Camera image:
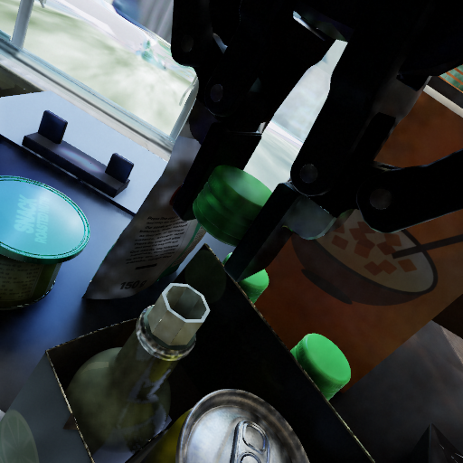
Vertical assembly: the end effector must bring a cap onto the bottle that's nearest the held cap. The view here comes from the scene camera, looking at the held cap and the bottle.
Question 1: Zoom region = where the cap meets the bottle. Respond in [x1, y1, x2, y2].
[100, 160, 300, 360]
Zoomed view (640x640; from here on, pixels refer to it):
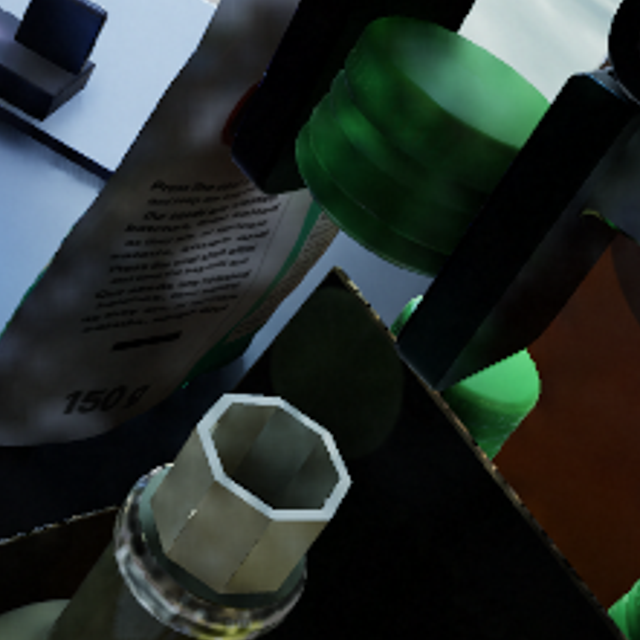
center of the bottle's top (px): [277, 454]
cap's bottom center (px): [394, 207]
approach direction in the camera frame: [-0.51, 0.74, 0.44]
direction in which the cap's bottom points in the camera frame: [-0.50, 0.74, 0.45]
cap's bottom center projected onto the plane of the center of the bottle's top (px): [252, 421]
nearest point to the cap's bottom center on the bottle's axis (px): [424, 240]
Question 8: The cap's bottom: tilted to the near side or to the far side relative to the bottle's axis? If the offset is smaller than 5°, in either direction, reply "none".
none
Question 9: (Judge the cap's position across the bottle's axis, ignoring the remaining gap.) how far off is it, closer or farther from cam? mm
farther, 3 mm
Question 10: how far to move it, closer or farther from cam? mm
closer, 3 mm
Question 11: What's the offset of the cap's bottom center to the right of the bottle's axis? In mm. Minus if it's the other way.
-5
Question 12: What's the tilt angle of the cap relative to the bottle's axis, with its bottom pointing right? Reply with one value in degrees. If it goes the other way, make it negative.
0
